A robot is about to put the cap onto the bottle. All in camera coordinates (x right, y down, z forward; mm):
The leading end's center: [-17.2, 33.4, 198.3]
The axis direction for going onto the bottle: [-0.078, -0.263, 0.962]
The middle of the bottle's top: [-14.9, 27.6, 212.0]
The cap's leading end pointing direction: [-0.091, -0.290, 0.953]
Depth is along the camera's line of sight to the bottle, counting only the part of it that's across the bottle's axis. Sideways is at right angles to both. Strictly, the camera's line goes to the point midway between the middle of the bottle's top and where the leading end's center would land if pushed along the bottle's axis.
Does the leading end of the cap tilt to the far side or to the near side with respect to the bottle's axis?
Near side

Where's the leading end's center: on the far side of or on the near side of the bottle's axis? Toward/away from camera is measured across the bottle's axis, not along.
Far side

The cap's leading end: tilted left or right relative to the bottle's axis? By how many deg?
Left, 1°

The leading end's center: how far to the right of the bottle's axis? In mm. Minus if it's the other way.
-3.4
